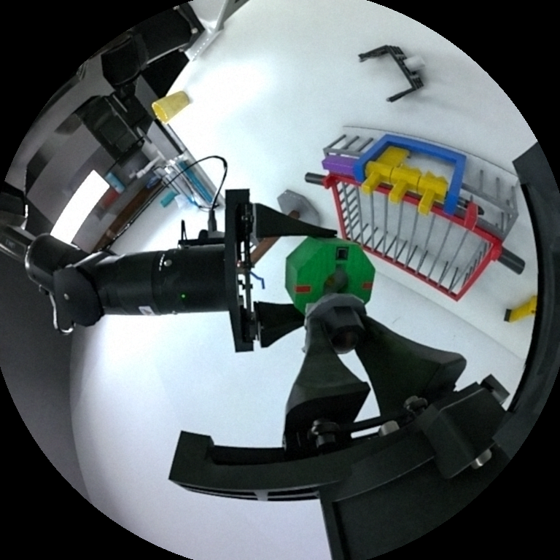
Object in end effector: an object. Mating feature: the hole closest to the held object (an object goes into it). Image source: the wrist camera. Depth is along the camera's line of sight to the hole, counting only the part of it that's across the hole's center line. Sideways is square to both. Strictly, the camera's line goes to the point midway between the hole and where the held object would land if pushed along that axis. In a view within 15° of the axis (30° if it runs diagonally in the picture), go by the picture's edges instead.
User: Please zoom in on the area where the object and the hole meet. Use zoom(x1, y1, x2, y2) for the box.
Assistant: zoom(270, 240, 400, 370)
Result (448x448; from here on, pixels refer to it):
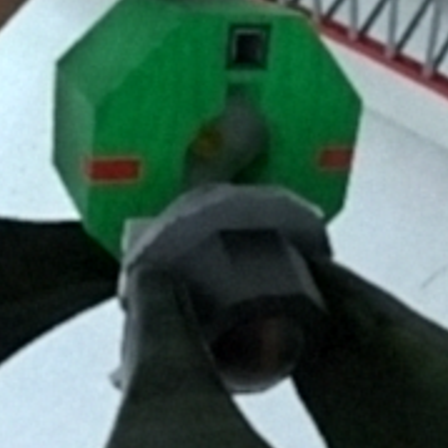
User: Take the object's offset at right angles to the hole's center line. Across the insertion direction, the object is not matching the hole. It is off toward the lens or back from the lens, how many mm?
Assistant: Toward the lens, 4.4 mm.
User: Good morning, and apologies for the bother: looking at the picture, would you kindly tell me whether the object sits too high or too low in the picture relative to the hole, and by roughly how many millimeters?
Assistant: Too low, by 12.9 mm
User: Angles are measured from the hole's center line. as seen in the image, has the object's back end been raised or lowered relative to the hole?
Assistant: it's been lowered.
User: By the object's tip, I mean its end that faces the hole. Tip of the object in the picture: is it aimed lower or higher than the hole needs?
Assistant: higher
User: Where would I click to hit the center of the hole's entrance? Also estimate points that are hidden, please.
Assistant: [234, 164]
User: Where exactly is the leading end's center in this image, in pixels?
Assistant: [209, 226]
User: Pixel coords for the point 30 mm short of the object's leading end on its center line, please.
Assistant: [251, 341]
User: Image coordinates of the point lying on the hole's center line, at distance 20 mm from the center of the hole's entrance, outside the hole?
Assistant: [277, 201]
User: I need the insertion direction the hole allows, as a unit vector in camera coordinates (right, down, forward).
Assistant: [-0.17, -0.32, 0.93]
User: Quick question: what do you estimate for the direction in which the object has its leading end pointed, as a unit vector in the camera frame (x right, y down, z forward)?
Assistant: [-0.06, -0.54, 0.84]
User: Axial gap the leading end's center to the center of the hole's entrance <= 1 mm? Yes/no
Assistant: no
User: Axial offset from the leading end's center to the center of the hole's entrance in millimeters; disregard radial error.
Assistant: 15.3 mm
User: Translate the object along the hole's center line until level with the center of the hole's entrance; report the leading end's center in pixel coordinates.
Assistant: [181, 195]
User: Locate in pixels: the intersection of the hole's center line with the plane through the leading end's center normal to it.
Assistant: [266, 191]
